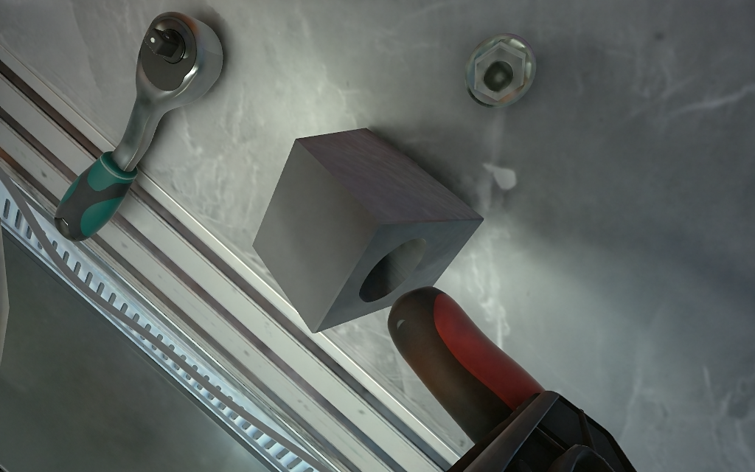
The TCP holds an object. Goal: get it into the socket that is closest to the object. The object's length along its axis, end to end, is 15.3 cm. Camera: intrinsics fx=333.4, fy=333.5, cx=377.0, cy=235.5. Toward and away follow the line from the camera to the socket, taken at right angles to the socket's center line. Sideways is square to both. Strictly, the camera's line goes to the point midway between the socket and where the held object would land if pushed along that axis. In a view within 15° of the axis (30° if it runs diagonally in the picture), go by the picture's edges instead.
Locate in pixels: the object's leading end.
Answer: (402, 299)
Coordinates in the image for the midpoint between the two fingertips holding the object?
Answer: (542, 449)
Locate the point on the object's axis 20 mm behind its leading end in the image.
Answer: (455, 357)
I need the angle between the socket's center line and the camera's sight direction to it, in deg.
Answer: 69°
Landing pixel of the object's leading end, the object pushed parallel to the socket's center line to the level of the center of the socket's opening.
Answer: (385, 280)
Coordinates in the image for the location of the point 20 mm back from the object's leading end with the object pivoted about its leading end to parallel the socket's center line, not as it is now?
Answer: (455, 357)
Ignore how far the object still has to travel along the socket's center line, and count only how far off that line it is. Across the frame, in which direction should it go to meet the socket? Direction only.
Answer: right
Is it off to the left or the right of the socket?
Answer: left
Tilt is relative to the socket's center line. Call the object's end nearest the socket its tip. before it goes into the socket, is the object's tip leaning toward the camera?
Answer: yes
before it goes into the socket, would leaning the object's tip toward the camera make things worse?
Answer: yes
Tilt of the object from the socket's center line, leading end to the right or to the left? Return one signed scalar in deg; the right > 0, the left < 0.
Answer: 0
